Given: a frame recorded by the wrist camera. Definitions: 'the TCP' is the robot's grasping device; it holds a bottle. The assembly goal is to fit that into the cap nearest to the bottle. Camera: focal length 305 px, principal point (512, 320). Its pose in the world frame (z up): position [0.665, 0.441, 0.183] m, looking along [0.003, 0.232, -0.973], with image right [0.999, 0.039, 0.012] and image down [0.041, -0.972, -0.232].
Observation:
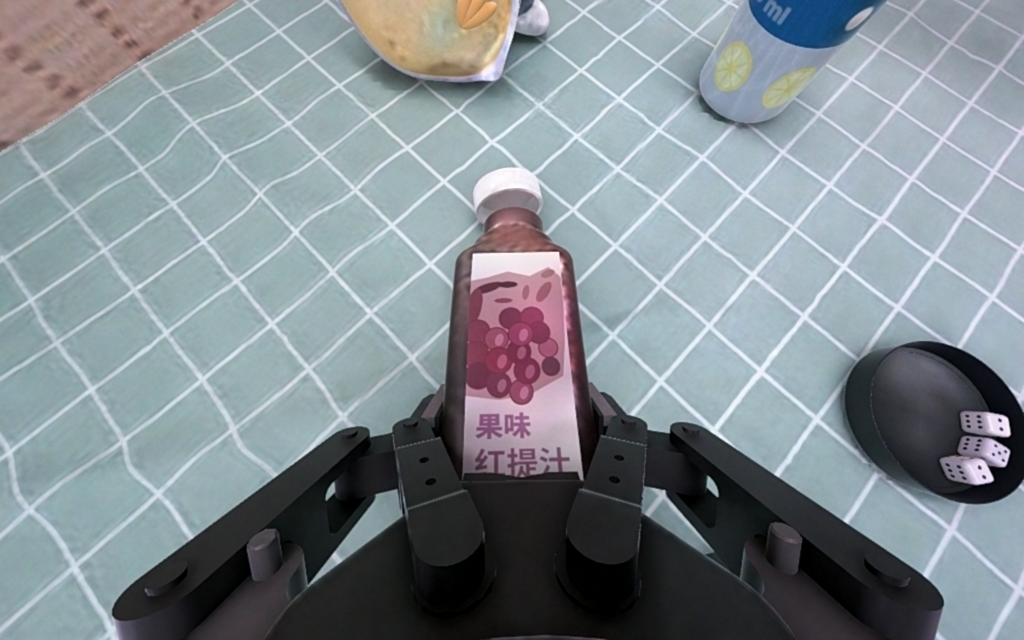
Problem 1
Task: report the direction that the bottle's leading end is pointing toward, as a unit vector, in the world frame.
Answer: [-0.05, 0.97, -0.24]
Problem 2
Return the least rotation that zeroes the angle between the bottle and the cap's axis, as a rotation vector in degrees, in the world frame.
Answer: [14, 3, 8]
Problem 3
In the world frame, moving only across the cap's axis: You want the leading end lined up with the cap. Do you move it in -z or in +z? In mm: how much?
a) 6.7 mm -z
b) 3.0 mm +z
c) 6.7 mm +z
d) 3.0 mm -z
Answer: b
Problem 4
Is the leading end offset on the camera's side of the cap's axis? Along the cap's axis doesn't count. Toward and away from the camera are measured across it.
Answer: No
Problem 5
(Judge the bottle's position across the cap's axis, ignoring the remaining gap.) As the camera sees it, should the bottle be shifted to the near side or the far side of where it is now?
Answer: the near side
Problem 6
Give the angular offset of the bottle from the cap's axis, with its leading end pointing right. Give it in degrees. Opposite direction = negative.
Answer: 6
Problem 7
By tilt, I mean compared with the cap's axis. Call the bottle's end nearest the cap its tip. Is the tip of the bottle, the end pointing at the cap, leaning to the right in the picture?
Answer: Yes
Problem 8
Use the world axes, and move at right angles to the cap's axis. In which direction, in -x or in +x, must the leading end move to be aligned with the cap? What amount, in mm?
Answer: -x, 0.6 mm
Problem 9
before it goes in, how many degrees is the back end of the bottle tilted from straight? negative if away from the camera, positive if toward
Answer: +15°
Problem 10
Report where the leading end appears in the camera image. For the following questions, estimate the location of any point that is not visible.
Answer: (513, 229)
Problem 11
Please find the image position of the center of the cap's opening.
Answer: (509, 210)
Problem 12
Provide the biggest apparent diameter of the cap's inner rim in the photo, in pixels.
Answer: 61 px
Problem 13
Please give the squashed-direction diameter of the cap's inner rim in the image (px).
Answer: 35 px
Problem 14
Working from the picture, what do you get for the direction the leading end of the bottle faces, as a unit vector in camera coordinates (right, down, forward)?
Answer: [-0.02, -0.89, 0.46]
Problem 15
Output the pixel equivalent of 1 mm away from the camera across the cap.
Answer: 1.0
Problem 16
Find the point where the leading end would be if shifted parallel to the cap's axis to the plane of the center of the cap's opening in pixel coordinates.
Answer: (510, 213)
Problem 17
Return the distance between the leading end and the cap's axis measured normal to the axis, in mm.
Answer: 3.0 mm
